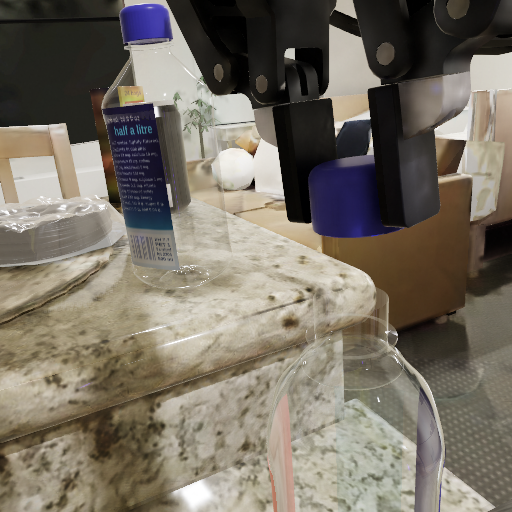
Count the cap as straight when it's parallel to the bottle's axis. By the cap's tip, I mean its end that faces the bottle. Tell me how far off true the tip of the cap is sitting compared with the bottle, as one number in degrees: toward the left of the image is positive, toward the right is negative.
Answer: -4°

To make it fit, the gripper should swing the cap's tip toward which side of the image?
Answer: Left

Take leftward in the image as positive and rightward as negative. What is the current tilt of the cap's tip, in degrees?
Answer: -4°

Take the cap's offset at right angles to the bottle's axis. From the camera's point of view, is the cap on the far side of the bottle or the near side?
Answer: The near side

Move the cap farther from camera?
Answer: Yes

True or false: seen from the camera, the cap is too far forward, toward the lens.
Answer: True

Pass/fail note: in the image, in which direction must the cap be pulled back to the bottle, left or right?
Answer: Left

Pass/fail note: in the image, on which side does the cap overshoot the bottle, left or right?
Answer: Right
